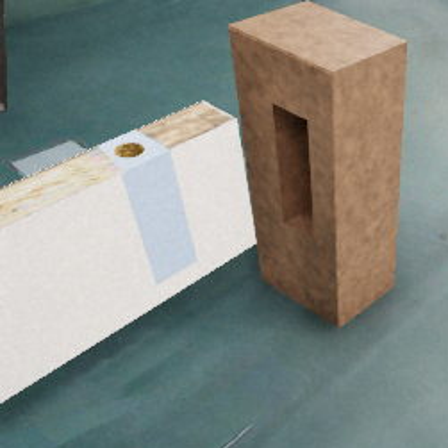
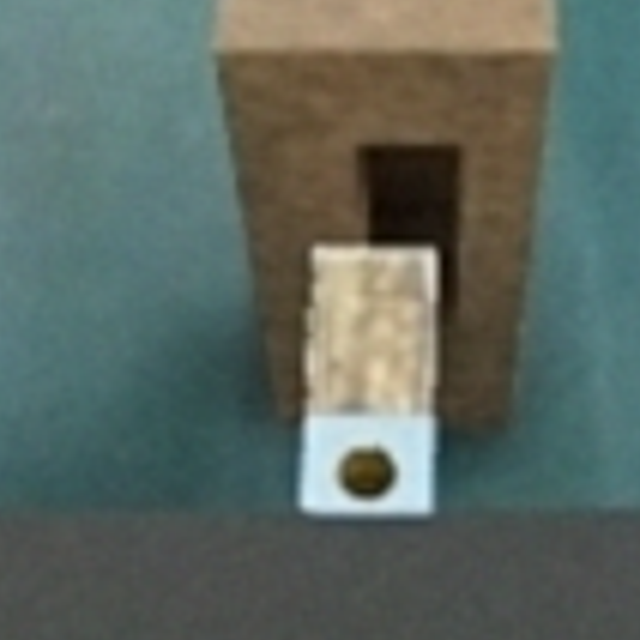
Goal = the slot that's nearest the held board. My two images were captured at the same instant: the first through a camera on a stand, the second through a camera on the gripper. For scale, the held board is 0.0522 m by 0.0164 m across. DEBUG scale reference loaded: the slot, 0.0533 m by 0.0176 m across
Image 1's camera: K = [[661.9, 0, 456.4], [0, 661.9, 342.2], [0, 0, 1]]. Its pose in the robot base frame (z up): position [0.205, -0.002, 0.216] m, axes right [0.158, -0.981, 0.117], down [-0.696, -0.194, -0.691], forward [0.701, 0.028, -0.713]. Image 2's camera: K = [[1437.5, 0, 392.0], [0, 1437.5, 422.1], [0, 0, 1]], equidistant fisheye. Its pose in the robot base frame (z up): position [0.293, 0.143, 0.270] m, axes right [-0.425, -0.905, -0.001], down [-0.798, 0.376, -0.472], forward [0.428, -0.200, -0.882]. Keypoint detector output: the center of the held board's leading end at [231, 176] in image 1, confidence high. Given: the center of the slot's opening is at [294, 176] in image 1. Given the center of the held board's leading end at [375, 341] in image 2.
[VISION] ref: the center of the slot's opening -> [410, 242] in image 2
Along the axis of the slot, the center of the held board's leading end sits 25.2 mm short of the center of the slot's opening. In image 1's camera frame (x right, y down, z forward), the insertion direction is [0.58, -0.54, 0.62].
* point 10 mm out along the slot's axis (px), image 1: [275, 186]
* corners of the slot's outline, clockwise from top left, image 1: [272, 102], [307, 120], [314, 241], [283, 223]
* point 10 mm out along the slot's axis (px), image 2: [409, 290]
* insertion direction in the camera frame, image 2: [0.02, -0.88, 0.47]
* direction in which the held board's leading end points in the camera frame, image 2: [0.02, -0.90, 0.44]
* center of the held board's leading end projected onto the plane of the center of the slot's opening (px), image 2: [379, 212]
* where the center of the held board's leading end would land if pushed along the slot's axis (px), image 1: [283, 151]
